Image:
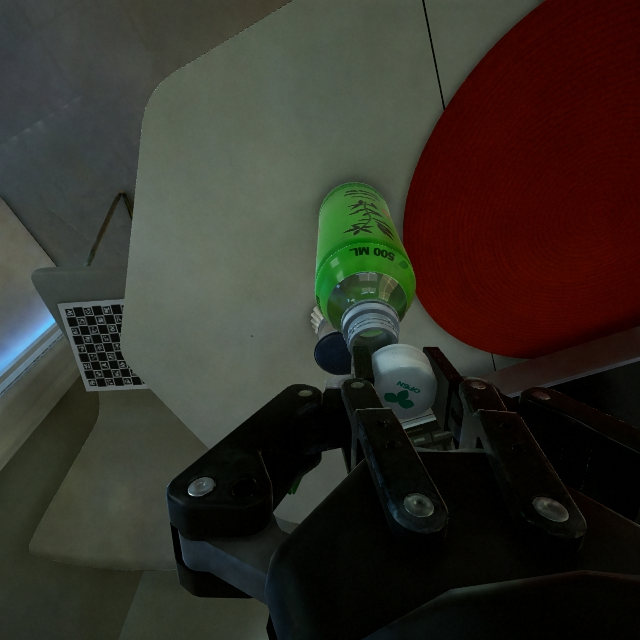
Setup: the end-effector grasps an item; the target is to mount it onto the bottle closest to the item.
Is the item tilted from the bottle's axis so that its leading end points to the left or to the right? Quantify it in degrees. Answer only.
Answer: left, 1.3°
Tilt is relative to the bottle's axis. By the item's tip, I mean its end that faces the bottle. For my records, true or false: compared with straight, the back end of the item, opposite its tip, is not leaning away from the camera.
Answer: True
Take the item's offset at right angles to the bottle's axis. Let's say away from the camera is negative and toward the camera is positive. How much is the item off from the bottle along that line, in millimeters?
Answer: +1.8 mm
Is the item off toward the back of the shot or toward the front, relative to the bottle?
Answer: Toward the front
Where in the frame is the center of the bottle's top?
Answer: x=373, y=346
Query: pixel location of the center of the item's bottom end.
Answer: x=396, y=369
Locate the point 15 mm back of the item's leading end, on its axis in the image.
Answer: x=402, y=391
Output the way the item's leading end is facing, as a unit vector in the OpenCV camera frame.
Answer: [0.03, -0.48, 0.88]
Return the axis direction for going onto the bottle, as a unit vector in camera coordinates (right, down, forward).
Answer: [0.02, -0.57, 0.82]
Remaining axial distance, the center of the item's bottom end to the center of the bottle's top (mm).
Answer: 21.2 mm
